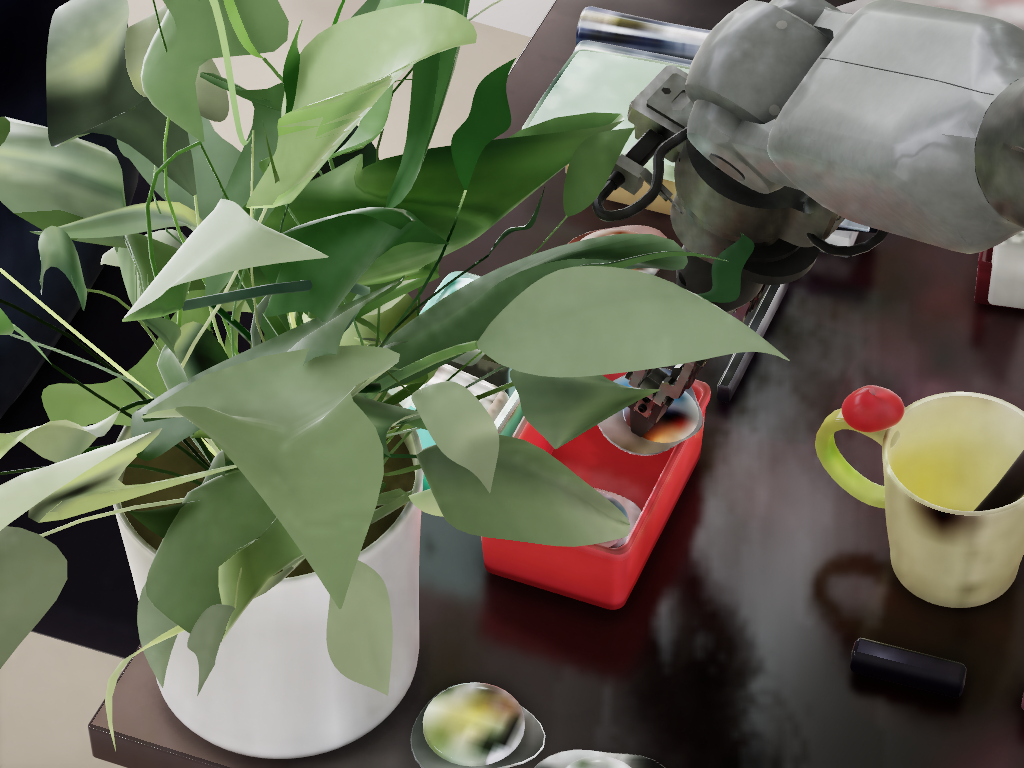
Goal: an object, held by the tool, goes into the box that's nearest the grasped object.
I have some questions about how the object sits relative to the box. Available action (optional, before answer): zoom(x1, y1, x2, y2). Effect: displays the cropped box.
zoom(350, 160, 910, 720)
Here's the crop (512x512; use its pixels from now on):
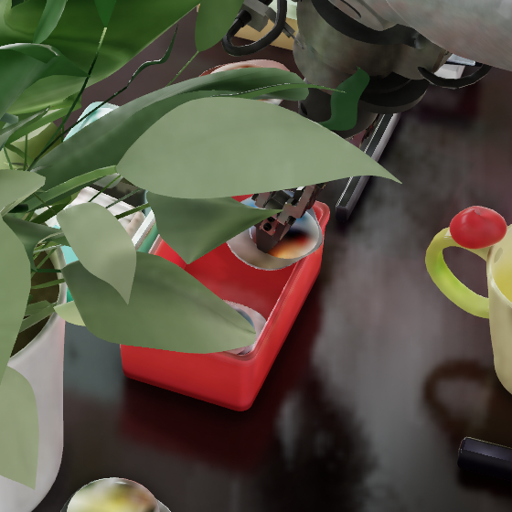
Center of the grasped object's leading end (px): (273, 229)
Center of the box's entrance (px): (223, 261)
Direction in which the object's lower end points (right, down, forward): [-0.09, 0.63, 0.77]
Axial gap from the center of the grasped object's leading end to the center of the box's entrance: 6.9 mm
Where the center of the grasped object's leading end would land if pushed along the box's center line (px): (272, 236)
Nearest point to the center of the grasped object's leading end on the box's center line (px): (223, 253)

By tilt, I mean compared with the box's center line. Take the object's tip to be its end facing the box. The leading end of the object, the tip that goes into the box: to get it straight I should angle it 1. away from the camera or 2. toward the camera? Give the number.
2

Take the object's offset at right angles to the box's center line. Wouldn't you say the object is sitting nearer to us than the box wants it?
No

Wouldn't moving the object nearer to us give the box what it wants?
Yes
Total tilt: 8°
